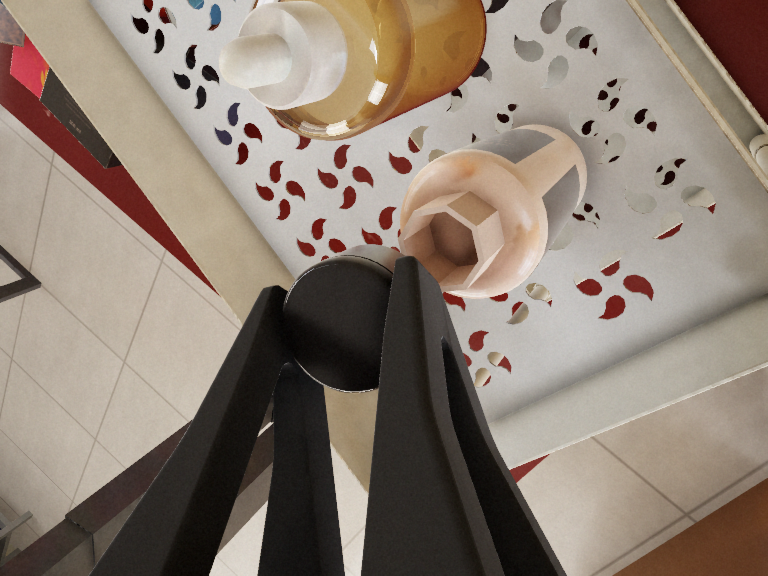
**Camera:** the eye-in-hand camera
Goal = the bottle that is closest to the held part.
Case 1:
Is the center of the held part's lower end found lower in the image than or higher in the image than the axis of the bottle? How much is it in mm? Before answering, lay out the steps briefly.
Leading end at (374, 304), bottle at (439, 250)
Gap along the axis ≈ 18.9 mm
Pushed straight on, it lands at (409, 275)
Its miss has a component of 29.5 px down in the image
Scale that way ≈ 3.96 px/mm
Offset = 29.5 / 3.96 = 7.4 mm
Answer: 7.4 mm lower
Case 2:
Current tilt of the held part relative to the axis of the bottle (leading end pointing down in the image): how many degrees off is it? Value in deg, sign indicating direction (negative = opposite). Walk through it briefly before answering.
Leading end at (374, 304)
10 mm back along its center line: (357, 317)
If it were straight, that would be at (351, 322)
The difference has a component of 5.9 px up in the image
At about 4.47 px/mm, that's 5.9 / 4.47 = 1.3 mm
Its rear end leans asin(1.3 / 10) = 7° that way, so its leading end points down in the image
Answer: 7
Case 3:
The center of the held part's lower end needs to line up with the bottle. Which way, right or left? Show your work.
Leading end at (374, 304), bottle at (439, 250)
Gap along the axis ≈ 18.9 mm
Pushed straight on, it lands at (409, 275)
Its miss has a component of 29.6 px left
Scale that way ≈ 3.95 px/mm
Offset = 29.6 / 3.95 = 7.5 mm
Answer: right
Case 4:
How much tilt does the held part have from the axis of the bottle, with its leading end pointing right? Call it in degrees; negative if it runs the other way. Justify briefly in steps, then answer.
Leading end at (374, 304)
10 mm back along its center line: (357, 317)
If it were straight, that would be at (351, 322)
The difference has a component of 5.8 px right
At about 4.46 px/mm, that's 5.8 / 4.46 = 1.3 mm
Its rear end leans asin(1.3 / 10) = 7° that way, so its leading end points left
Answer: -7
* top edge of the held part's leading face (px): (376, 244)
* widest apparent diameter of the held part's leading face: 122 px
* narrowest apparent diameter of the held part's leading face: 110 px
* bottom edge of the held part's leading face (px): (371, 361)
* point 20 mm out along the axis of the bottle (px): (403, 280)
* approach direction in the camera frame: [0.44, -0.35, 0.83]
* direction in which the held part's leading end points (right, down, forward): [0.32, -0.24, 0.92]
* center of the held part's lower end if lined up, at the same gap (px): (406, 278)
